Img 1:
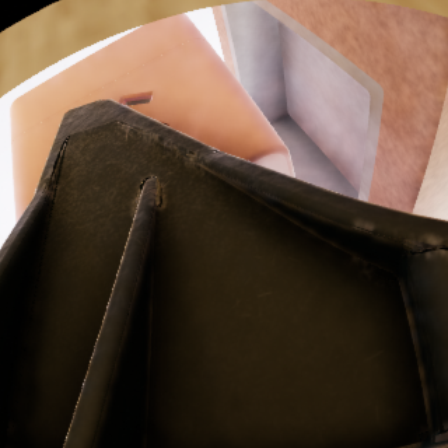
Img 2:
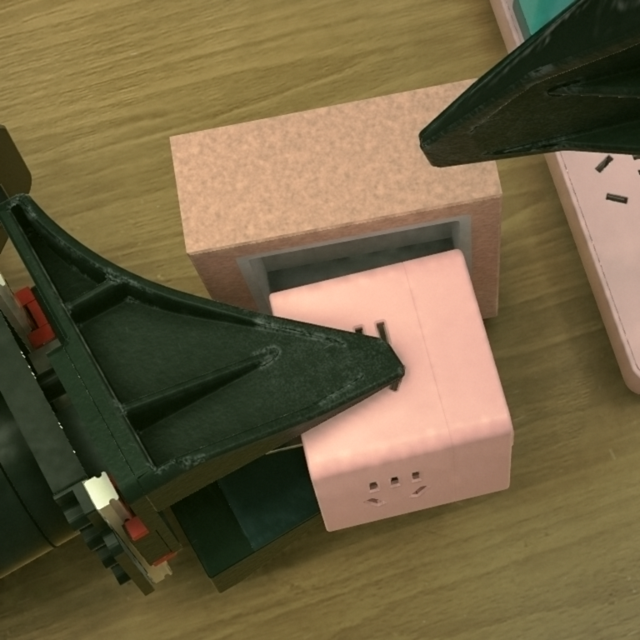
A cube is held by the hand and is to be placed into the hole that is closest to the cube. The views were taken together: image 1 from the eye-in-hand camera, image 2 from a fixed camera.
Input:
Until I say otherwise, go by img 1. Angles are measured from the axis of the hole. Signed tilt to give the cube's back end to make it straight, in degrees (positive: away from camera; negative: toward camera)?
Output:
-8°
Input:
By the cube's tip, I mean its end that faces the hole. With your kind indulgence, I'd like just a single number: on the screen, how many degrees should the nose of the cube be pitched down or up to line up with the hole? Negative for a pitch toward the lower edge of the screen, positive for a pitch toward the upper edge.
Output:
-2°
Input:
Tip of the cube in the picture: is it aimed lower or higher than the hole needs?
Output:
higher
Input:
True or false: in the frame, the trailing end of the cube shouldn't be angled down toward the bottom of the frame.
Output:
True
